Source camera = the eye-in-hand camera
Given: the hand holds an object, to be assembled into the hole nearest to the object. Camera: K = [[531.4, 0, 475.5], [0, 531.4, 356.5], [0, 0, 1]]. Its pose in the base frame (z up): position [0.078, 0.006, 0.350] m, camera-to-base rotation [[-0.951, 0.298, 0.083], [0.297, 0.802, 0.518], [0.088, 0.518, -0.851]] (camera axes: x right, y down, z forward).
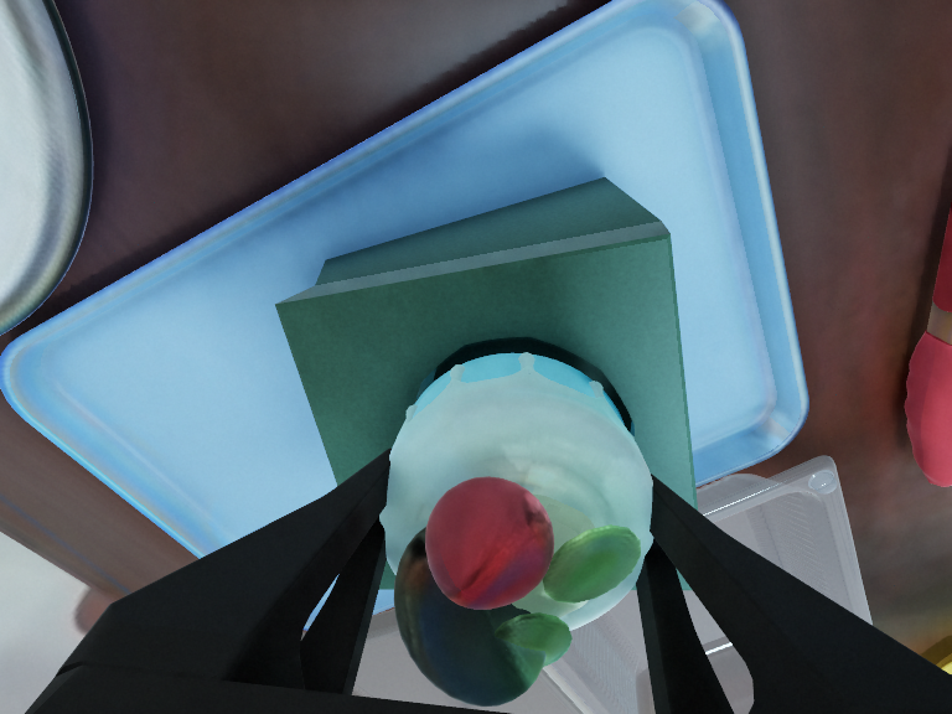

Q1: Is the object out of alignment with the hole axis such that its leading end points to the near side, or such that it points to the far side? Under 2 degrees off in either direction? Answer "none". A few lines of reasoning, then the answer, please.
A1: Leading end at (513, 460)
50 mm back along its center line: (516, 587)
If it were straight, that would be at (473, 589)
The difference has a component of 13.4 px to the near side
At about 3.67 px/mm, that's 13.4 / 3.67 = 3.7 mm
Its rear end leans asin(3.7 / 50) = 4° that way, so its leading end points to the far side
=> Far side

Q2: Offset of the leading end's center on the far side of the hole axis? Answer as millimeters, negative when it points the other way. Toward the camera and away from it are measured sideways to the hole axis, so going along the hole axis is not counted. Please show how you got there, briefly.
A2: Leading end at (513, 460), hole at (517, 443)
Gap along the axis ≈ 8.8 mm
Pushed straight in, it lands at (518, 445)
Its miss has a component of 1.2 px to the far side
Scale that way ≈ 2.81 px/mm
Offset = 1.2 / 2.81 = 0.4 mm
=> 0.4

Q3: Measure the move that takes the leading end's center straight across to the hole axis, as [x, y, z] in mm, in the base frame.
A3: [-0.1, -0.5, -0.1]

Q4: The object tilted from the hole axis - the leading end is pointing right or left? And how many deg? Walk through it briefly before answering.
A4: Leading end at (513, 460)
50 mm back along its center line: (516, 587)
If it were straight, that would be at (473, 589)
The difference has a component of 39.8 px right
At about 4.97 px/mm, that's 39.8 / 4.97 = 8.0 mm
Its rear end leans asin(8.0 / 50) = 9° that way, so its leading end points left
=> 9 degrees left

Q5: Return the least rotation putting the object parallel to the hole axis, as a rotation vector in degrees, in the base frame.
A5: [1, 10, 2]

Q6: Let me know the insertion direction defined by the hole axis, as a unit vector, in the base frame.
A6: [-0.25, 0.25, -0.94]
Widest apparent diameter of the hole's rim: 228 px
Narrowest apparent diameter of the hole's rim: 193 px
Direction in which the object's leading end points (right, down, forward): [0.06, -0.33, 0.94]
